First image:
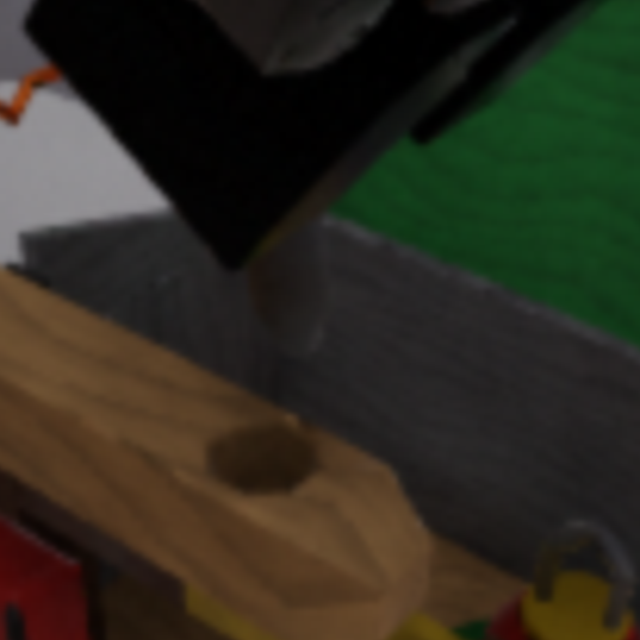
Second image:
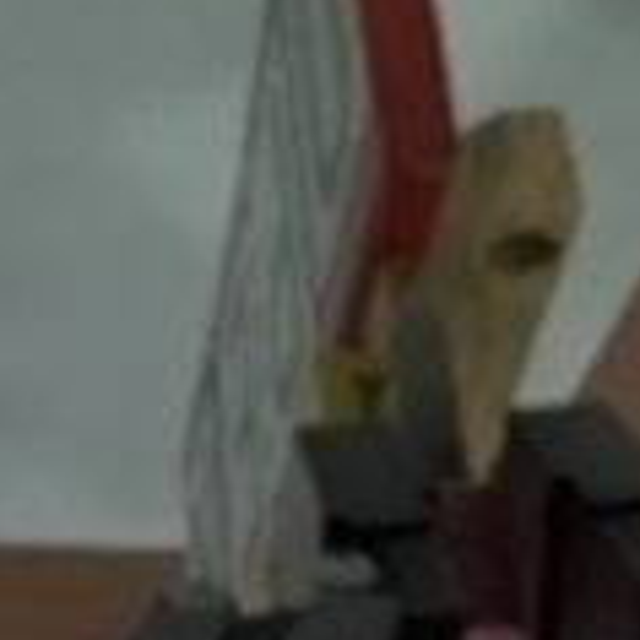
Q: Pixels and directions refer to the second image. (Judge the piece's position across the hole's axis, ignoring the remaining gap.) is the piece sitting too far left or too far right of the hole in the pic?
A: too far left
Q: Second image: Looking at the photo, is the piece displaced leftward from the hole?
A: Yes
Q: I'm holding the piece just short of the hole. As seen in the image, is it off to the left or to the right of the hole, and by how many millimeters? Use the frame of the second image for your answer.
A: To the left, 9 mm
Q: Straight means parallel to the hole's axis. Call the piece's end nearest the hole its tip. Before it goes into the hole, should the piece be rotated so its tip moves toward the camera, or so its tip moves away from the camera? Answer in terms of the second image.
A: It should be rotated so its tip moves away from the camera.
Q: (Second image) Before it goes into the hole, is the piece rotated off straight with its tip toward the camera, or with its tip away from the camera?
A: It's rotated with its tip toward the camera.
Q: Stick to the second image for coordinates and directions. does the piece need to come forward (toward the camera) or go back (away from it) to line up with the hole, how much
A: forward, 2 mm
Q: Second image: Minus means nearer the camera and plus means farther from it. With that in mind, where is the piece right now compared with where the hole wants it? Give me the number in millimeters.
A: +2 mm
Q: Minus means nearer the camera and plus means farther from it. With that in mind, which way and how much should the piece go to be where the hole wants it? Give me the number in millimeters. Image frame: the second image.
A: -2 mm
